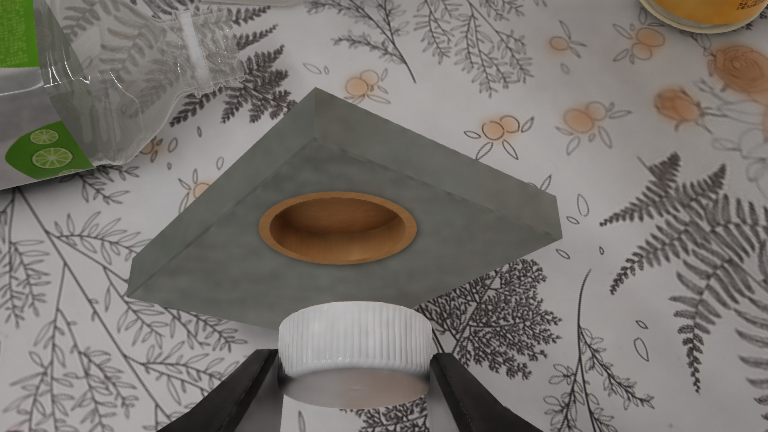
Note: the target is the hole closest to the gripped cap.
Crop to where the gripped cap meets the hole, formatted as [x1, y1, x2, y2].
[190, 22, 600, 432]
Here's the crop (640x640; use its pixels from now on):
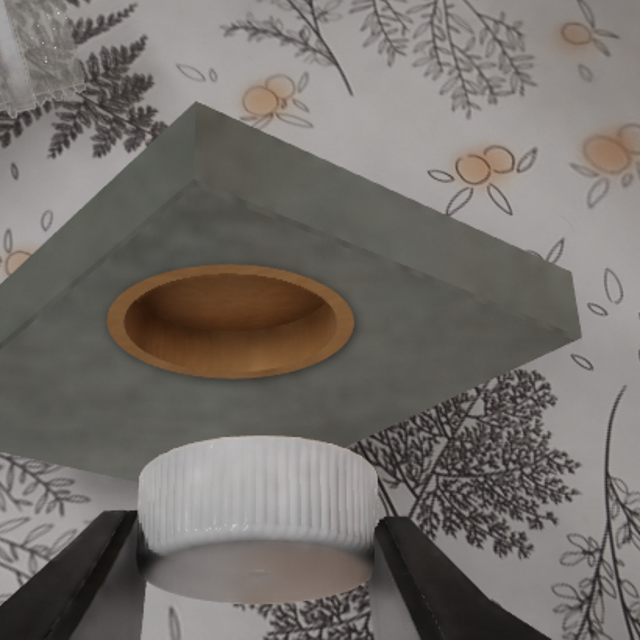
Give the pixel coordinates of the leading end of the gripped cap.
(258, 481)
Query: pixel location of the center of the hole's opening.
(231, 327)
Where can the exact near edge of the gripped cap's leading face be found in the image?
(260, 434)
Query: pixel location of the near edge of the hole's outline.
(230, 273)
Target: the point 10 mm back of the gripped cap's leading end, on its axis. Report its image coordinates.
(258, 552)
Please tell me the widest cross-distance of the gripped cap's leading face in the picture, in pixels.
237 px
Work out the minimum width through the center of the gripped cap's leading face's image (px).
86 px
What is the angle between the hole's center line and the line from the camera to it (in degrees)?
63 degrees
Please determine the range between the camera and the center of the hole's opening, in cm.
17.3 cm
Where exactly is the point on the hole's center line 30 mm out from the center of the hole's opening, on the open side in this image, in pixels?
(229, 511)
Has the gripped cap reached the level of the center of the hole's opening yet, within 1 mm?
No
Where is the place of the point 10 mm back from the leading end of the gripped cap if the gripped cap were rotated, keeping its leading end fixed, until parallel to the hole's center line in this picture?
(258, 552)
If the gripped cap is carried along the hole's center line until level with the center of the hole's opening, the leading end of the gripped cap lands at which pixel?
(258, 301)
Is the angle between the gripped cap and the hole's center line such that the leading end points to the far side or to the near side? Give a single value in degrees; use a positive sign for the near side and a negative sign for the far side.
-1
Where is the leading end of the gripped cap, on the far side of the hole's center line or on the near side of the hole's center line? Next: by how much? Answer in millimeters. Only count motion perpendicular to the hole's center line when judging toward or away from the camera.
Near side, 8.4 mm
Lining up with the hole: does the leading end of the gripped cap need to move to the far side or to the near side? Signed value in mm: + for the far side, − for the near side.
8.4
